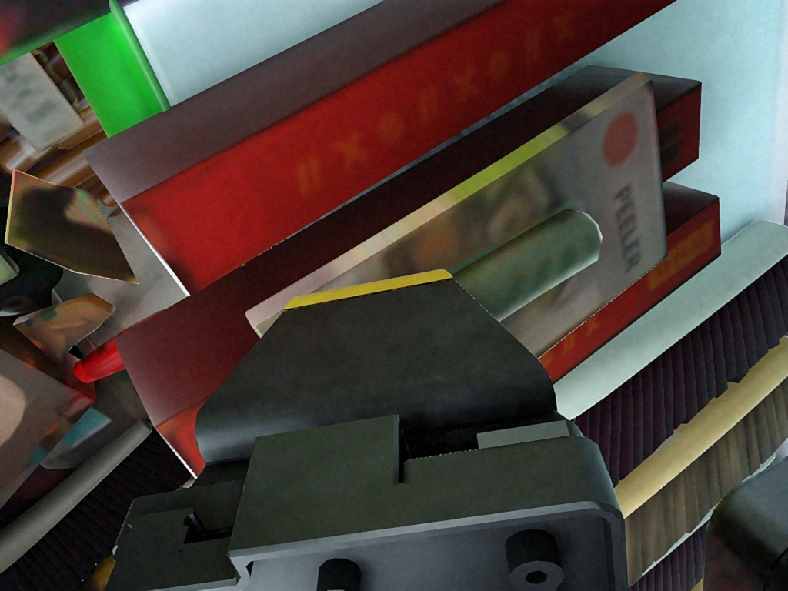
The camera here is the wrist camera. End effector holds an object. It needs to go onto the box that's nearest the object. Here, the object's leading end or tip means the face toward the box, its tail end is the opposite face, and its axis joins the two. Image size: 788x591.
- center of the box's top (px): (481, 266)
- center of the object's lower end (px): (492, 272)
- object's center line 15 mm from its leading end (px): (526, 291)
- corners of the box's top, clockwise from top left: (155, 427), (701, 79), (702, 156), (208, 498)
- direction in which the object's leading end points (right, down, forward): [-0.52, -0.38, 0.77]
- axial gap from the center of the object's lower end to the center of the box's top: 8 mm
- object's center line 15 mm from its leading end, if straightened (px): (527, 291)
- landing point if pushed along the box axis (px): (476, 263)
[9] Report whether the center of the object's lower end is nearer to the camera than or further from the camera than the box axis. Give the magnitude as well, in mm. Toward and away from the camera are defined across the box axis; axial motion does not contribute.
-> nearer, 2 mm
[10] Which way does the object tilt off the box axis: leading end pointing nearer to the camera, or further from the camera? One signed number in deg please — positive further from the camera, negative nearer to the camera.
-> 1
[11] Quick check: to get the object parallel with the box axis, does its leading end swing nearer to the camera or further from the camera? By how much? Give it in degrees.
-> nearer, 1 deg
